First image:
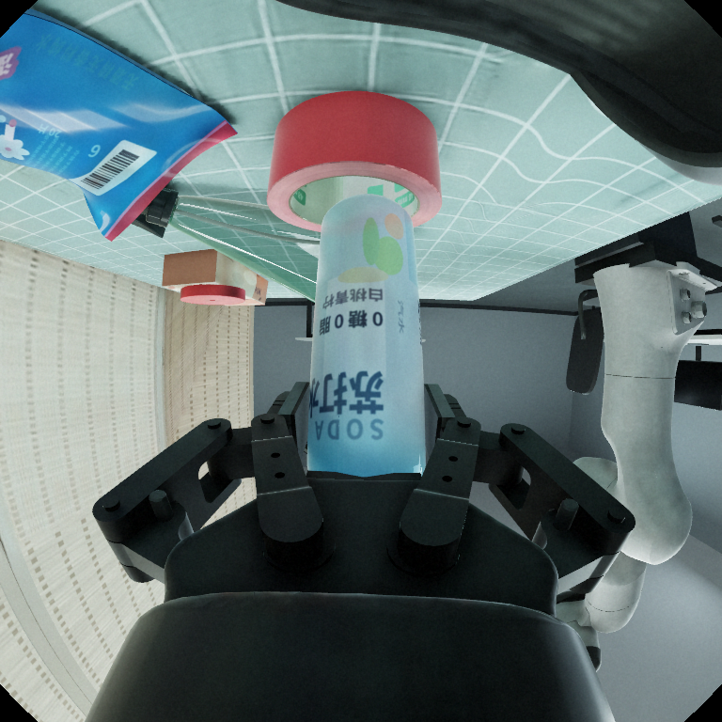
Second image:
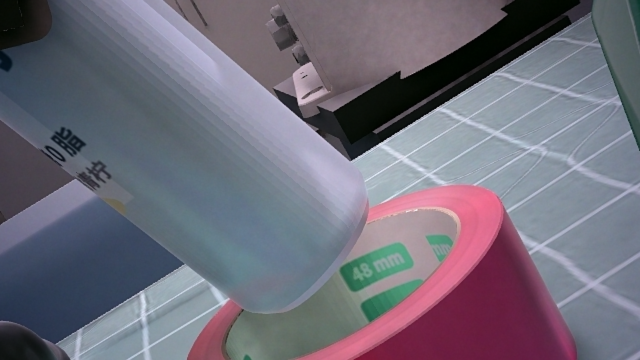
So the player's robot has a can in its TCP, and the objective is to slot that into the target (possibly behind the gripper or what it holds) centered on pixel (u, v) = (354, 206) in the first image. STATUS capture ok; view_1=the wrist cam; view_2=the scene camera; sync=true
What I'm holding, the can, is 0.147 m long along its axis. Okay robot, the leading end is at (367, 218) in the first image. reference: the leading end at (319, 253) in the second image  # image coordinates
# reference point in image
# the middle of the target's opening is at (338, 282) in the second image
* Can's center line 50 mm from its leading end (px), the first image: (367, 293)
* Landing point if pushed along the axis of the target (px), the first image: (367, 207)
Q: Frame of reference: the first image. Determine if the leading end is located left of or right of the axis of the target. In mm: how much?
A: Right, 7.7 mm
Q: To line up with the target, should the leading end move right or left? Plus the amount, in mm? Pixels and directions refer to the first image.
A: Left, 7.7 mm
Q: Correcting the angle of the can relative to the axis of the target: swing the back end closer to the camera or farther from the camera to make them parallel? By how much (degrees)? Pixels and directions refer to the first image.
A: Farther, 19°
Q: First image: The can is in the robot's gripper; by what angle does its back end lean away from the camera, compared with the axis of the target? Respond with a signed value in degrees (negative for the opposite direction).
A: -19
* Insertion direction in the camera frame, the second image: [0.49, 0.84, 0.25]
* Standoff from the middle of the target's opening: 7.7 mm
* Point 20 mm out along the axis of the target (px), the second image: (303, 223)
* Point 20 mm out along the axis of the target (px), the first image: (353, 238)
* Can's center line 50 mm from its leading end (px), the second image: (184, 143)
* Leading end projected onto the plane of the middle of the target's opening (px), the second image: (332, 275)
